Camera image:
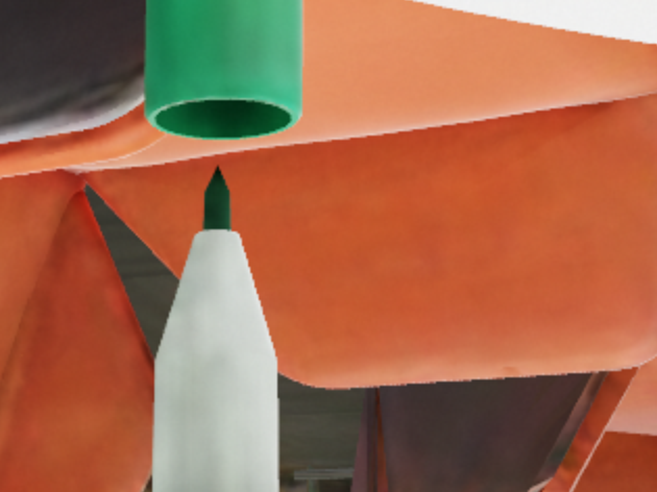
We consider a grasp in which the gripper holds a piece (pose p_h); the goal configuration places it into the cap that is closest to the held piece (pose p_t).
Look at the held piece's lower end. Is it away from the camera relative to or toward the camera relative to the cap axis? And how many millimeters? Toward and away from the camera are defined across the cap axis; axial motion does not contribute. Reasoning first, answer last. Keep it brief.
Leading end at (217, 164), cap at (222, 119)
Gap along the axis ≈ 2.7 mm
Pushed straight in, it lands at (217, 126)
Its miss has a component of 7.7 px away from the camera
Scale that way ≈ 4.15 px/mm
Offset = 7.7 / 4.15 = 1.9 mm
Answer: Away, 1.9 mm
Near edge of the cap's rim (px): (223, 99)
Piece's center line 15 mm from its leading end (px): (215, 375)
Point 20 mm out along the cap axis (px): (220, 403)
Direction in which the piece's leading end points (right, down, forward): [0.04, -0.98, 0.18]
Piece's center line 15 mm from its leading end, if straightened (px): (215, 375)
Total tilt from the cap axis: 1°
